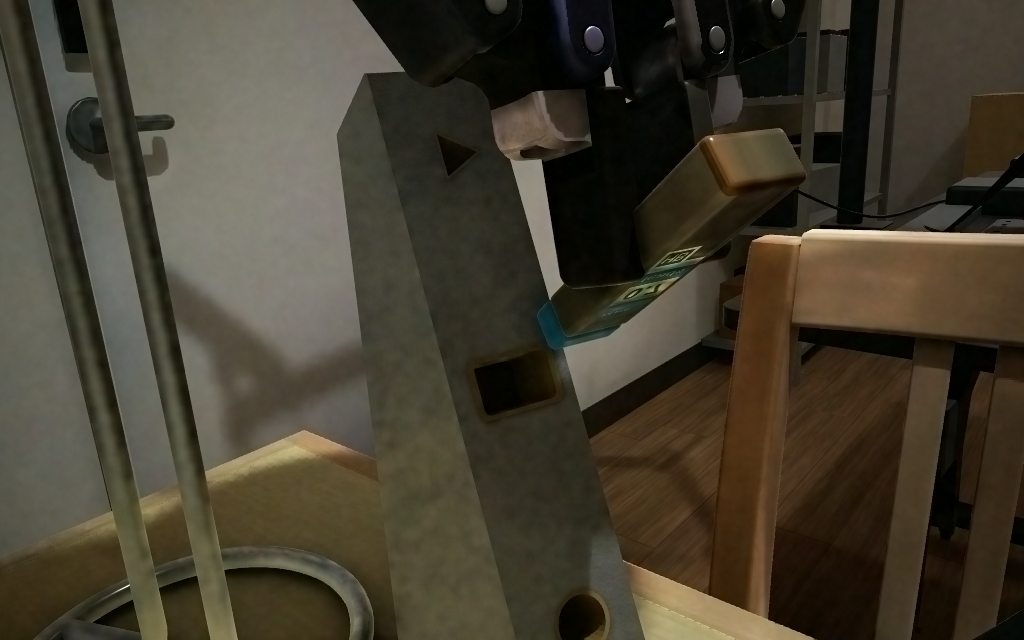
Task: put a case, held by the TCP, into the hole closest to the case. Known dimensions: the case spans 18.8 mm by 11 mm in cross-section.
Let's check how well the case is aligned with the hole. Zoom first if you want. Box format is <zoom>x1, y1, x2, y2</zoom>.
<zoom>480, 70, 840, 430</zoom>
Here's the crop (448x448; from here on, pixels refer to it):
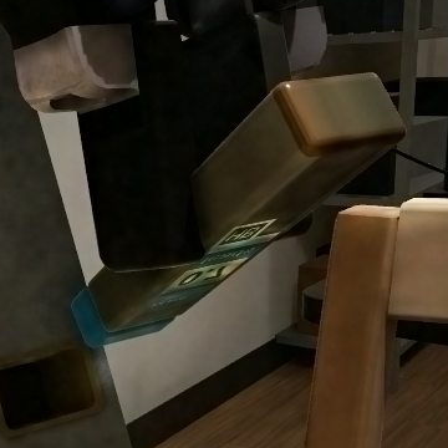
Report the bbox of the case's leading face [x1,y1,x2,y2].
[65, 285, 161, 352]
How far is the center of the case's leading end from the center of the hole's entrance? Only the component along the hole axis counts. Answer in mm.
15 mm
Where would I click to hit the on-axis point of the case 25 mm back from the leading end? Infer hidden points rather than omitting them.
(173, 264)
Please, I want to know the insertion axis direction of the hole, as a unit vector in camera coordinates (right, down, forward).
[-0.41, 0.20, 0.89]
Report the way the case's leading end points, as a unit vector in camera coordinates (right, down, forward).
[-0.35, 0.39, 0.85]
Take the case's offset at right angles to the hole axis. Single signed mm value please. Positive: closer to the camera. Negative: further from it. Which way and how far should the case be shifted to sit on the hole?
13
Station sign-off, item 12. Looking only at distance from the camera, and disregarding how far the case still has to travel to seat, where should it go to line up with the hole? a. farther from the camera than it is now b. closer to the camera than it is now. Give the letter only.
b
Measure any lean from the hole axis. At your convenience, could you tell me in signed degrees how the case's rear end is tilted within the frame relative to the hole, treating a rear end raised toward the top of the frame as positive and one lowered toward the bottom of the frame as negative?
+11°
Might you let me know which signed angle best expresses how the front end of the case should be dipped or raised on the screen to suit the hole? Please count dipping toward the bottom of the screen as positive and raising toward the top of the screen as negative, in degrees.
-11°
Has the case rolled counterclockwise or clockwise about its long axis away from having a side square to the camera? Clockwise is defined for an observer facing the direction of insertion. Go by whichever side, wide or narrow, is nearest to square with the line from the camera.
Clockwise
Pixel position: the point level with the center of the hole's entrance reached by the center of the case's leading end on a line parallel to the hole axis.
(81, 331)
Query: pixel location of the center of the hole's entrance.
(45, 387)
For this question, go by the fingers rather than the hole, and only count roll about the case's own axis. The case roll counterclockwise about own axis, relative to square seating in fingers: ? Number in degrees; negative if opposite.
0
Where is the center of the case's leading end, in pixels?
(114, 318)
